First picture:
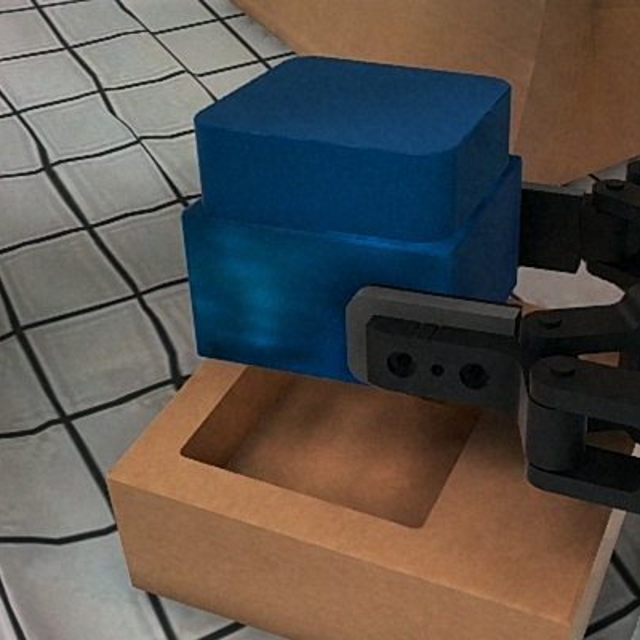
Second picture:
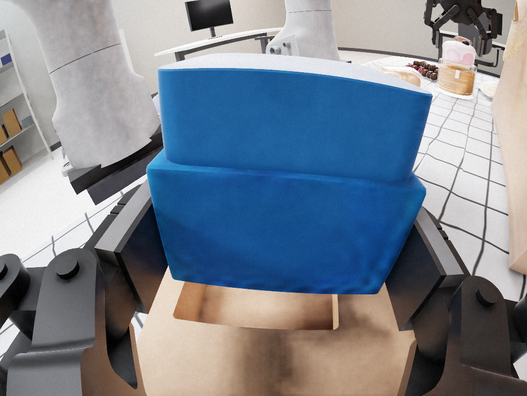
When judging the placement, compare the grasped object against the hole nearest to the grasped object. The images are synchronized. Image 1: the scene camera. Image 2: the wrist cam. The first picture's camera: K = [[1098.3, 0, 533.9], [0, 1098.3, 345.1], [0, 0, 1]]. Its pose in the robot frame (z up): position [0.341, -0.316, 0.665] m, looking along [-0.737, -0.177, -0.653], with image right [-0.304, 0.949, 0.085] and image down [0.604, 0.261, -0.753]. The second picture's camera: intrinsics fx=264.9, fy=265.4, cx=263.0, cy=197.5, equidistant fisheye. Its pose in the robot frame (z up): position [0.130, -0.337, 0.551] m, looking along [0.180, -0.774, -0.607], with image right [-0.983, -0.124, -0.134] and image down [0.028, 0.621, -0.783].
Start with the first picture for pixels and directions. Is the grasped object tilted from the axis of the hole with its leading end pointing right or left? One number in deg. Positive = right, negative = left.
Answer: +1
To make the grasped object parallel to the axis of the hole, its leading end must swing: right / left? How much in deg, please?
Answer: Left, 1°
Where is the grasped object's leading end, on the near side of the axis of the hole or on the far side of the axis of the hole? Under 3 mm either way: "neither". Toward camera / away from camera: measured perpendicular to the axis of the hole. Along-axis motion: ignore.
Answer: Far side
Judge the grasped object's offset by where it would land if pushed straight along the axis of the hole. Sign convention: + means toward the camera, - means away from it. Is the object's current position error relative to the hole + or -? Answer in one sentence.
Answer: The error is -.
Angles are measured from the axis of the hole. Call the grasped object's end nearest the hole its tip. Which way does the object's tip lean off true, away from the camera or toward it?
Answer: Toward
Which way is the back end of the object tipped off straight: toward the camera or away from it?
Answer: The back end is tipped away from the camera.
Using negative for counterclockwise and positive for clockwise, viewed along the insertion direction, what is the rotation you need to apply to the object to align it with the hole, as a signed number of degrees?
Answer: +3°
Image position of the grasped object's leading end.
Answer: (368, 316)
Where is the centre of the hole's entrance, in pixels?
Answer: (353, 405)
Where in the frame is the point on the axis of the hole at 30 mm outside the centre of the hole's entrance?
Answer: (350, 317)
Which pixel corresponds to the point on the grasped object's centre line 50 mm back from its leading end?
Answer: (363, 128)
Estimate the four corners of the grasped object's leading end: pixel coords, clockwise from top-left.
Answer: (194, 356), (304, 249), (518, 282), (449, 400)
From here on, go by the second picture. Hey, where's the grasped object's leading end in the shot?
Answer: (279, 222)
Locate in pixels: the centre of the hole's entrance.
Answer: (260, 260)
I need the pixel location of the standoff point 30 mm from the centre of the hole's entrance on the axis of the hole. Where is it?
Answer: (249, 208)
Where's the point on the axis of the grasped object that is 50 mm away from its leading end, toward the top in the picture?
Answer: (292, 84)
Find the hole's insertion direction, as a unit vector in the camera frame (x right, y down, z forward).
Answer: [0.13, 0.78, 0.61]
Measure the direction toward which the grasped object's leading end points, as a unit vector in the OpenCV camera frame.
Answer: [-0.05, 0.83, 0.56]
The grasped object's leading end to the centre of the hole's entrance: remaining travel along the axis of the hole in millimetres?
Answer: 22.7 mm
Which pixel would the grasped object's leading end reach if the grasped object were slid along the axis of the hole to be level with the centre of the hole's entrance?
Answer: (284, 260)
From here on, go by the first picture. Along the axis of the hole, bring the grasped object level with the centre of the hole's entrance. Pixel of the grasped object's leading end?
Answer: (369, 381)
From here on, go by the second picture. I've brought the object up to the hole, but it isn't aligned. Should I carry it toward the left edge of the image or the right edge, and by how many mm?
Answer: The left edge, 9.9 mm
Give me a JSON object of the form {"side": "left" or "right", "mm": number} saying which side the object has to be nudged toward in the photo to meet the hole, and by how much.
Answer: {"side": "left", "mm": 9.9}
